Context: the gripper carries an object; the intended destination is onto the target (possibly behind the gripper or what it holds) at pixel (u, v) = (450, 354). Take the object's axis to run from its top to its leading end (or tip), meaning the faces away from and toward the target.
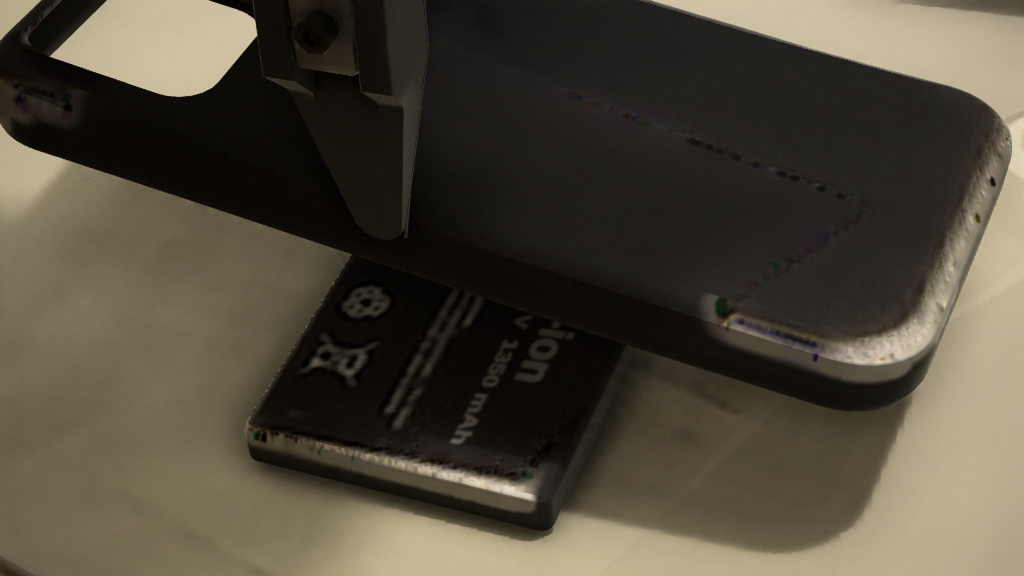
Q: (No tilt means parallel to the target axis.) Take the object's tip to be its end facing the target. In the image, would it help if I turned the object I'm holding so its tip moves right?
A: Yes
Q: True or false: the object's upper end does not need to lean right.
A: true
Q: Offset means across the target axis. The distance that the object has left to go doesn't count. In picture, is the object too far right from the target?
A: Yes
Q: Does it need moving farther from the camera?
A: No.
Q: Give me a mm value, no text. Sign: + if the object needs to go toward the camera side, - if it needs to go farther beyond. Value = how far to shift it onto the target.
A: 24.3
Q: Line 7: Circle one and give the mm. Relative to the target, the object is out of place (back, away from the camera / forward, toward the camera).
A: Back, away from the camera, 24.3 mm
